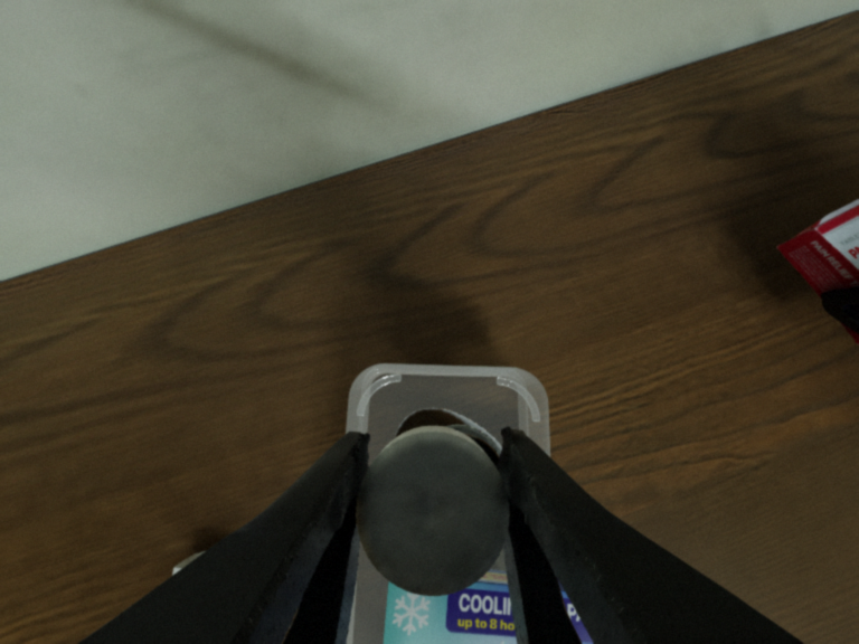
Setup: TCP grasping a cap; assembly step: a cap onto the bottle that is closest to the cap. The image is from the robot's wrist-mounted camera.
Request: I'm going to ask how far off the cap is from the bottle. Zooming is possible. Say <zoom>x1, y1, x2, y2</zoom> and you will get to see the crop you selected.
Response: <zoom>260, 380, 510, 630</zoom>
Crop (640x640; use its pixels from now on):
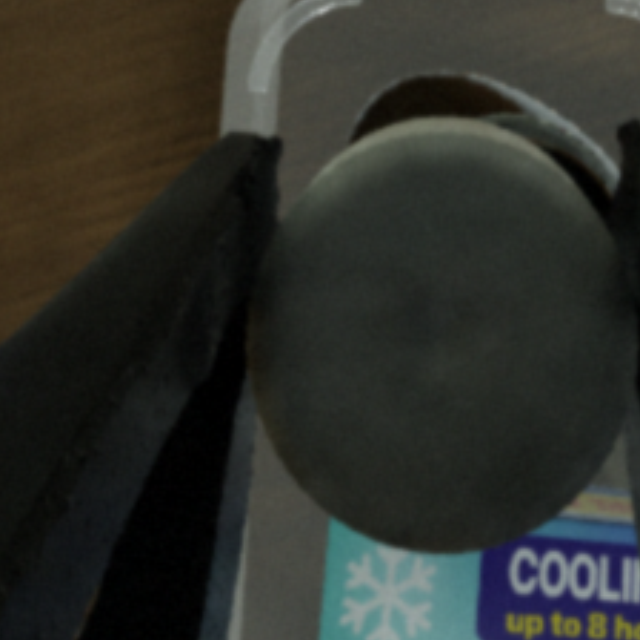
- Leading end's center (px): (443, 292)
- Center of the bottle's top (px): (516, 259)
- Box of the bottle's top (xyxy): [402, 140, 631, 385]
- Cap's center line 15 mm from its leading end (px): (442, 338)
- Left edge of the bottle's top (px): (401, 259)
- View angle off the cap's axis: 12°
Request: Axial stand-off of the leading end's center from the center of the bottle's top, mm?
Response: Hard to tell when looking along the axis: roughly 15 to 28 mm. A look from the side would help.
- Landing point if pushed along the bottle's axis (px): (444, 256)
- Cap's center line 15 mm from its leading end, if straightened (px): (442, 330)
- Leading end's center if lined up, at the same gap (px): (531, 296)
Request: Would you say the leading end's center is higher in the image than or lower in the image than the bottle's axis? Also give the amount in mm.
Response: 0 mm
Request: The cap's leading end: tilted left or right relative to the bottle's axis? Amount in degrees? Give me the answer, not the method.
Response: 0°
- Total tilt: 2°
